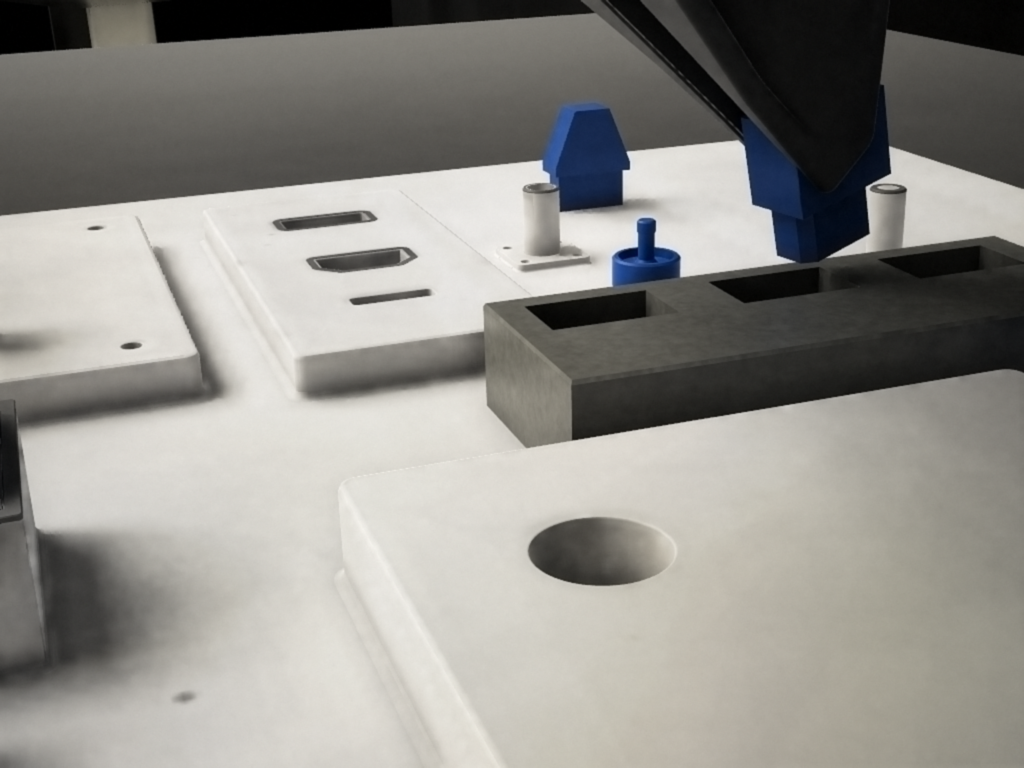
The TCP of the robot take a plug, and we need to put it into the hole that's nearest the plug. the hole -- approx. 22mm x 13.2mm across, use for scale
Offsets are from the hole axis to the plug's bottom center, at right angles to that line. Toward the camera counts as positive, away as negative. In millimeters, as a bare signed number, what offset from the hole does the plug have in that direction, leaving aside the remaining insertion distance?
-7
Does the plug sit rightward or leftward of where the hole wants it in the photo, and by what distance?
Rightward, 7 mm
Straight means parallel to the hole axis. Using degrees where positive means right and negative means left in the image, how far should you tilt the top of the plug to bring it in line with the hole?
8.2°
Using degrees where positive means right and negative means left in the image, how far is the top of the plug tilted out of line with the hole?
-8.2°
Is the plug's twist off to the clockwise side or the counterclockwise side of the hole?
counterclockwise
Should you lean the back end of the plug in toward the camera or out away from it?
away
